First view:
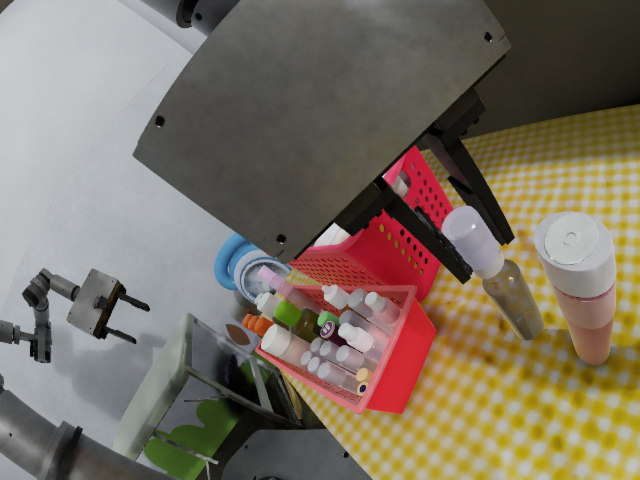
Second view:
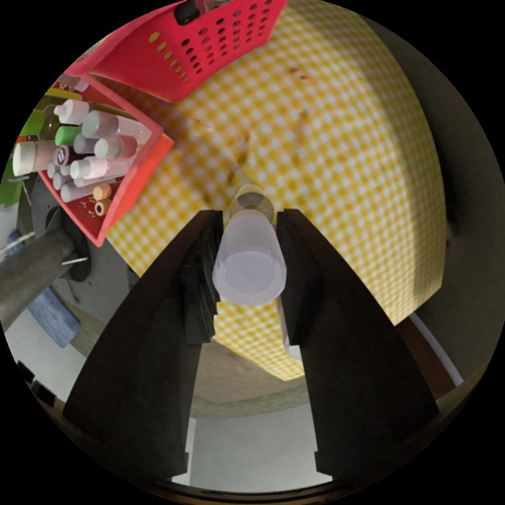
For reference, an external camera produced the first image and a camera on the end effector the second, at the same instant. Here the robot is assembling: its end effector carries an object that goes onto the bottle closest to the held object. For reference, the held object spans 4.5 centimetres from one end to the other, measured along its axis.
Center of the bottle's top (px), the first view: [496, 271]
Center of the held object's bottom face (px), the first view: [488, 263]
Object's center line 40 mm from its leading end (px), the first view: [462, 226]
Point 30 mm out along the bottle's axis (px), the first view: [480, 246]
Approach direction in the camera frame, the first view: [0.72, 0.59, 0.35]
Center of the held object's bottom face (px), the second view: [249, 230]
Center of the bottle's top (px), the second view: [252, 218]
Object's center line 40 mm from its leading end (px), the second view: [250, 272]
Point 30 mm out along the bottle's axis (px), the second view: [253, 235]
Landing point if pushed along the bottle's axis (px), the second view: [249, 222]
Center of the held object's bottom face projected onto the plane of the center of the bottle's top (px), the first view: [496, 275]

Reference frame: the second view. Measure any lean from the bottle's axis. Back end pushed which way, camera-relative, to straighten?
Toward the camera.

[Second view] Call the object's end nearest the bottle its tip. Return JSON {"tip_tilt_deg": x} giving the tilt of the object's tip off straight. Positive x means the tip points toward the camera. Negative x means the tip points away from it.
{"tip_tilt_deg": 2.4}

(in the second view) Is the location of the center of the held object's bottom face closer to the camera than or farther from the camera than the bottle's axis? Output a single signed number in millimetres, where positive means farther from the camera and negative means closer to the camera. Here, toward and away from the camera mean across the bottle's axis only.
2.5

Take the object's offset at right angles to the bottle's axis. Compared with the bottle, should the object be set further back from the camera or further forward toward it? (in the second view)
Further forward

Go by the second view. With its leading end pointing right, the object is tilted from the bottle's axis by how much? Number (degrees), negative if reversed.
0.0

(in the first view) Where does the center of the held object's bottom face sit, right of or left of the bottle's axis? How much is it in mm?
Left, 1.8 mm

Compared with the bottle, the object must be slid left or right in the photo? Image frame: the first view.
Right
